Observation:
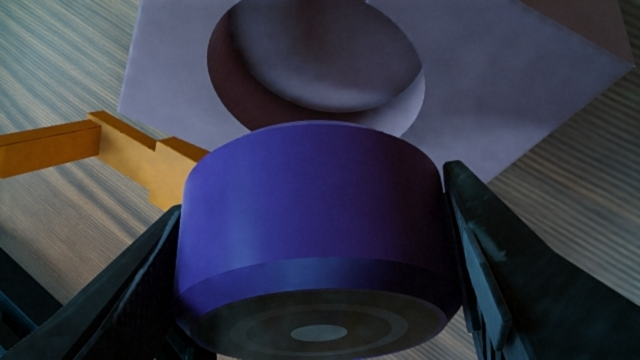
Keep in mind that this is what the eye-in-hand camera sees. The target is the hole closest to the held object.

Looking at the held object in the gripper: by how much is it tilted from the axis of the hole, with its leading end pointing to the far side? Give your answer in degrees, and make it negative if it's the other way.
-4
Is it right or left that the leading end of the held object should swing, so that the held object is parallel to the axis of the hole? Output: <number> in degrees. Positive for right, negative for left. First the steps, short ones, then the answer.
Leading end at [312, 187]
20 mm back along its center line: [317, 291]
If it were straight, that would be at [290, 283]
The difference has a component of 28.8 px right
At about 6.11 px/mm, that's 28.8 / 6.11 = 4.7 mm
Its back end leans asin(4.7 / 20) = 14° that way, so its leading end points left
=> +14
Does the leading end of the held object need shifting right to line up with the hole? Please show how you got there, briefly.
Leading end at [312, 187], hole at [313, 84]
Gap along the axis ≈ 28.8 mm
Pushed straight in, it lands at [337, 83]
Its miss has a component of 22.7 px right
Scale that way ≈ 4.6 px/mm
Offset = 22.7 / 4.6 = 4.9 mm
=> No
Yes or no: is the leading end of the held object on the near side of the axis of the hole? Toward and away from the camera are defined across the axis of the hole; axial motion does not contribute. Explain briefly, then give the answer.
Leading end at [312, 187], hole at [313, 84]
Gap along the axis ≈ 28.8 mm
Pushed straight in, it lands at [337, 83]
Its miss has a component of 7.1 px to the near side
Scale that way ≈ 3.43 px/mm
Offset = 7.1 / 3.43 = 2.1 mm
=> Yes
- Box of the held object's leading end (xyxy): [193, 114, 430, 237]
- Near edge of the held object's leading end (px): [337, 114]
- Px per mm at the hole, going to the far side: 3.4
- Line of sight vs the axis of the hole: 43 degrees
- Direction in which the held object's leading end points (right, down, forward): [-0.04, -0.85, 0.52]
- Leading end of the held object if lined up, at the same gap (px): [285, 187]
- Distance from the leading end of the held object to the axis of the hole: 5.4 mm
